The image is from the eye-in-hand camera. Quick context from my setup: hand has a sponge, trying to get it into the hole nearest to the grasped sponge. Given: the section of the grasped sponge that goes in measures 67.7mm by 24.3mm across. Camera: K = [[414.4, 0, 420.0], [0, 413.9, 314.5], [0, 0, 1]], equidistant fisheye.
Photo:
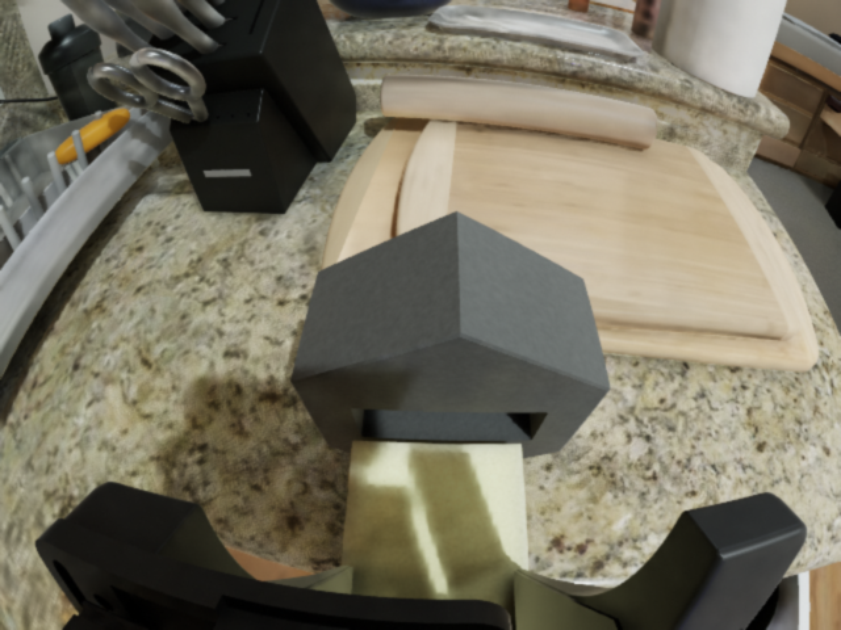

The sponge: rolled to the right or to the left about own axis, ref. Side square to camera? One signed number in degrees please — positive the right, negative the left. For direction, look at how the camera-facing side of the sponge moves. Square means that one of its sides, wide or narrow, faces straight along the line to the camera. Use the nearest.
+1.2
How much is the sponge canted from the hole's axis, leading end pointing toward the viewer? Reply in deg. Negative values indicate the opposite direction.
+0.5
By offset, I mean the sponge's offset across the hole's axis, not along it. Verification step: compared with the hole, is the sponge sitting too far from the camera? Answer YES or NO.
YES
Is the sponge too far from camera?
Yes
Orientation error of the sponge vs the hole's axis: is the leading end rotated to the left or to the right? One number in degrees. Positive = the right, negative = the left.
-0.2
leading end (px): [436, 452]
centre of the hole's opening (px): [448, 427]
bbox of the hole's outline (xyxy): [350, 408, 549, 440]
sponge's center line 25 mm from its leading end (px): [435, 510]
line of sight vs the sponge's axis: 71.6°
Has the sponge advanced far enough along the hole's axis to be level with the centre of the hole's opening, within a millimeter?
no
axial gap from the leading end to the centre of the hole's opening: 5 mm
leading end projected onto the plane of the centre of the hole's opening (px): [436, 441]
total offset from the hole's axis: 16 mm
